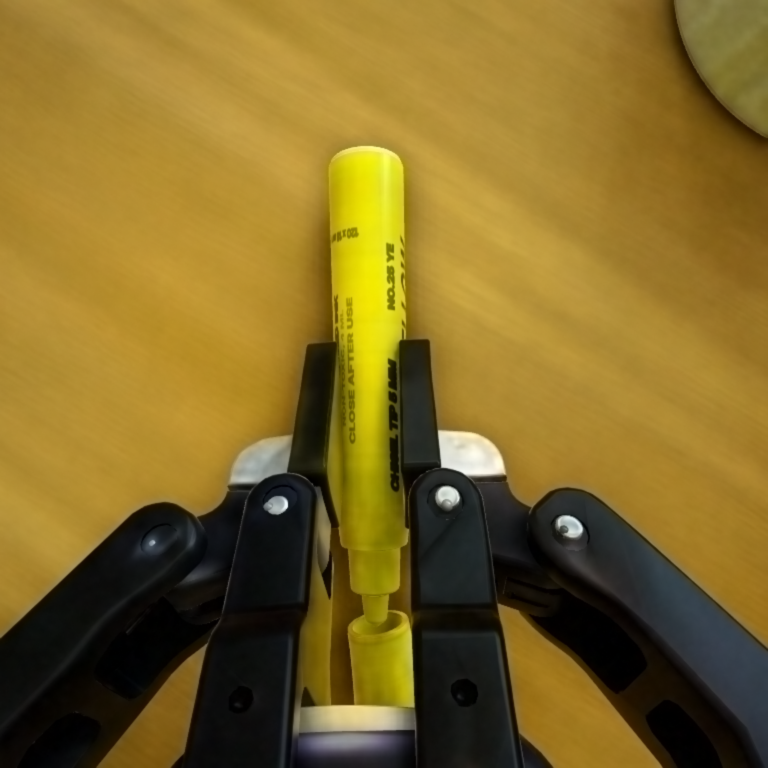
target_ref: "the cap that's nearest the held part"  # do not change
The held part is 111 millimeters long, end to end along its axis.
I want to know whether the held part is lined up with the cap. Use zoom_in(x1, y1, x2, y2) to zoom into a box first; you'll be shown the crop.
zoom_in(280, 490, 480, 690)
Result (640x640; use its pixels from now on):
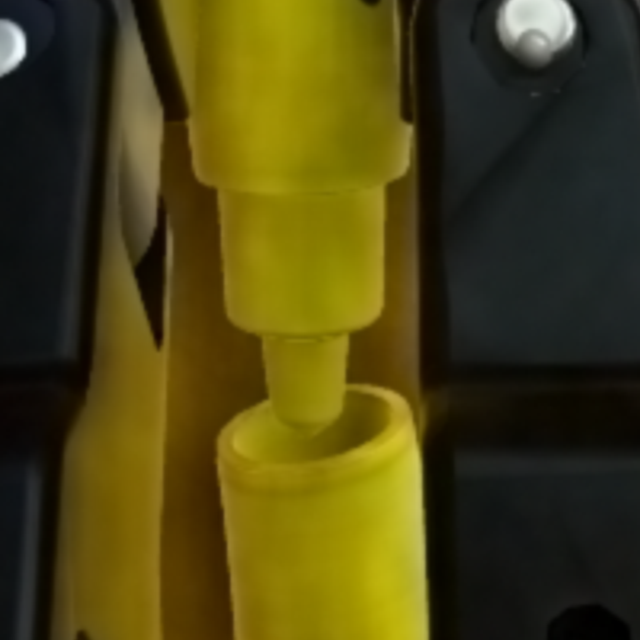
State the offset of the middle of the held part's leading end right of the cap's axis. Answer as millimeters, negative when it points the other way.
-0.6
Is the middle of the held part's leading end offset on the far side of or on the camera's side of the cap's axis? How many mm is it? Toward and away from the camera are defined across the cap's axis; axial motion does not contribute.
8.5 mm to the camera's side
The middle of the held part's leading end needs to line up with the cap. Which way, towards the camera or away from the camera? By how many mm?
8.5 mm away
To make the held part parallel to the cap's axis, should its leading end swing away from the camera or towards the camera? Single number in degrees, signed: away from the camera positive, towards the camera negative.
1
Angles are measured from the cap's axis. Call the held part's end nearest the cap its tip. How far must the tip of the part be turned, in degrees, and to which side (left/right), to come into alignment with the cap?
8 degrees, right
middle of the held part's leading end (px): (307, 440)
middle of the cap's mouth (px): (312, 425)
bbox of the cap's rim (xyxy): [233, 390, 392, 464]
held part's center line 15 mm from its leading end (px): (302, 228)
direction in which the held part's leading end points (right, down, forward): [0.02, 1.00, -0.07]
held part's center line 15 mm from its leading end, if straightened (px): (273, 233)
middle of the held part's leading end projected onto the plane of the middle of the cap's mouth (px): (312, 475)
